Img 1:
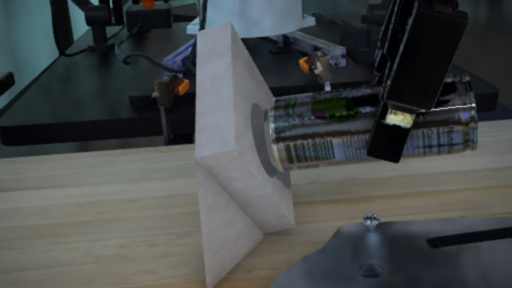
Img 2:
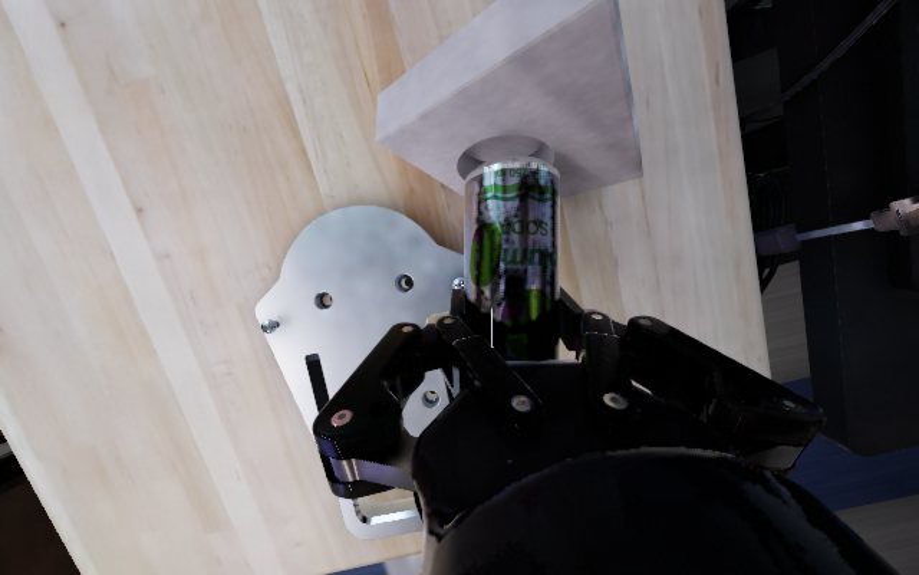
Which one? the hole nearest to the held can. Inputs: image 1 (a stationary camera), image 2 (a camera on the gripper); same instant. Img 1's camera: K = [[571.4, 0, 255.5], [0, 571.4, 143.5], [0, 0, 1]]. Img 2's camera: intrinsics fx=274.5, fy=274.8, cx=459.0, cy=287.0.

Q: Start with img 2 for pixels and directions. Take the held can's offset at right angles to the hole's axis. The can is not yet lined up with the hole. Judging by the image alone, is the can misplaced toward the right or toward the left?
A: Toward the right
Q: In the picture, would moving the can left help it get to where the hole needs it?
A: Yes
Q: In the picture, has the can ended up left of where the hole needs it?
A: No
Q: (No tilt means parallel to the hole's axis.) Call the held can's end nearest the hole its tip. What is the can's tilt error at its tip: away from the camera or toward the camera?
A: The tip is off by 7° toward the camera.
